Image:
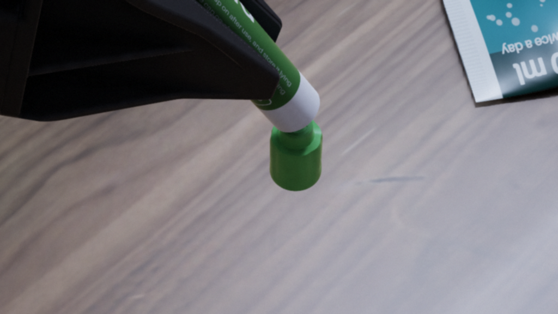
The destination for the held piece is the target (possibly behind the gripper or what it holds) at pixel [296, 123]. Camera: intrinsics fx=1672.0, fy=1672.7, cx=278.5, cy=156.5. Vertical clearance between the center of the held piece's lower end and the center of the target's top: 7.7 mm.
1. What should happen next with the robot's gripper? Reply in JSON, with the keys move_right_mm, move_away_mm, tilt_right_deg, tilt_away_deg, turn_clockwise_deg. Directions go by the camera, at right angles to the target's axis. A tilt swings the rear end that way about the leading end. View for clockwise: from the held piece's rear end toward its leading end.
{"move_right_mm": 0.2, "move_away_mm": 0.0, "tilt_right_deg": 28, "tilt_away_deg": 0, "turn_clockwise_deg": 0}

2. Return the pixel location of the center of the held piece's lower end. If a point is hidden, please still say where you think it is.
(296, 110)

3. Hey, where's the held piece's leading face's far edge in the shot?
(297, 87)

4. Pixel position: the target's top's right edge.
(313, 124)

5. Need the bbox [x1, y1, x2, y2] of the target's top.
[280, 110, 313, 137]

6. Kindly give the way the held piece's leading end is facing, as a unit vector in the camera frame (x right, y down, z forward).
[0.47, 0.50, 0.73]

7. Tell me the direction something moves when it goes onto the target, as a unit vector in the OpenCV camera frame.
[-0.01, 0.55, 0.84]

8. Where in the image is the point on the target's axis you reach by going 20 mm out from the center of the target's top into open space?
(297, 87)

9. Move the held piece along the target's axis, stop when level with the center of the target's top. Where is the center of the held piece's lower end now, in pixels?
(296, 123)

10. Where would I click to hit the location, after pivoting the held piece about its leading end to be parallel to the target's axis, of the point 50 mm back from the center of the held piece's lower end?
(298, 12)

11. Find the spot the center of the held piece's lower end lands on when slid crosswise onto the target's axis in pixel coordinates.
(297, 109)

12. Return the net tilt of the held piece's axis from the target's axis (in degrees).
28 degrees
